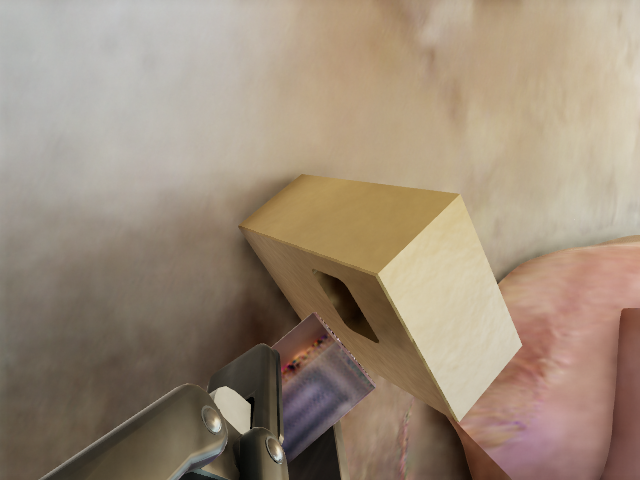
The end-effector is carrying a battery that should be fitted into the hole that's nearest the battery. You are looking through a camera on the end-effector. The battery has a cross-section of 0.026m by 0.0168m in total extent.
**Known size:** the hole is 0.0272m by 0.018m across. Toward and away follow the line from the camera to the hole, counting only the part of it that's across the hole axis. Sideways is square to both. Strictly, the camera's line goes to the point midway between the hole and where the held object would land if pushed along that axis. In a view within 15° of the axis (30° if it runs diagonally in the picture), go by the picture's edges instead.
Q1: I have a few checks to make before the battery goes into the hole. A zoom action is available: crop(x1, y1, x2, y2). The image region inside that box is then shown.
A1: crop(210, 210, 470, 470)
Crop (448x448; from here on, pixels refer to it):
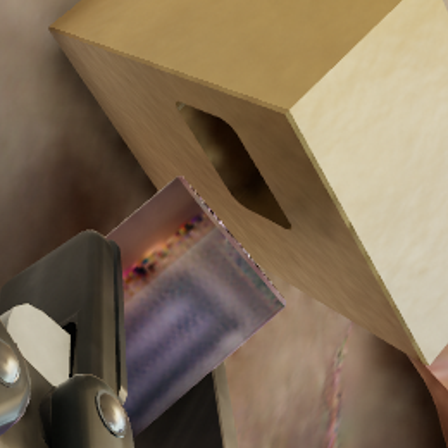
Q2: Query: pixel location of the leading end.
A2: (234, 238)
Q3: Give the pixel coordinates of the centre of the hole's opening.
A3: (233, 165)
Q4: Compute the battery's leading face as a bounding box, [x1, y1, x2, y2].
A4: [176, 168, 293, 310]
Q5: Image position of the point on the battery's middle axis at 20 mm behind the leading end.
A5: (143, 315)
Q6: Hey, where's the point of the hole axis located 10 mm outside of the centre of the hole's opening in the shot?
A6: (193, 204)
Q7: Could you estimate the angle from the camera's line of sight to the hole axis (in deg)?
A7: 73°
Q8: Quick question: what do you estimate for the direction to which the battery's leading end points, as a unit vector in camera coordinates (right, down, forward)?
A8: [0.77, -0.64, 0.08]
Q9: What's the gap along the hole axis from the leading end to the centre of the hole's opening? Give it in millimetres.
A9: 9.1 mm
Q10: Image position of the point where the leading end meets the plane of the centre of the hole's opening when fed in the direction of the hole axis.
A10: (270, 201)
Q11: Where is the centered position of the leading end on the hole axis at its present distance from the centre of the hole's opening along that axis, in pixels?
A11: (197, 201)
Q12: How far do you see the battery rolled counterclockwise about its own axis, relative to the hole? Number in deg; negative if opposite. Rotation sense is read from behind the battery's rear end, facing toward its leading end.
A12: 3
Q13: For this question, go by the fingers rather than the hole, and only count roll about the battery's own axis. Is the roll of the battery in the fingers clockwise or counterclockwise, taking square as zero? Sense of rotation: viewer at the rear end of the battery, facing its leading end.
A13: Clockwise
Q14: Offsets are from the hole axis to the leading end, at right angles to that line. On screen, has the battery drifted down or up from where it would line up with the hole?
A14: Down
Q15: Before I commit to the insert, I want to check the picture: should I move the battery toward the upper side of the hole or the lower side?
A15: Move it toward the upper side in the picture.
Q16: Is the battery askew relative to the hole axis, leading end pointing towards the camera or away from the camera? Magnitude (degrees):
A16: Towards, 15°
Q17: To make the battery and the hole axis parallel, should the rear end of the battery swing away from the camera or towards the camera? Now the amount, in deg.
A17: Towards, 15°
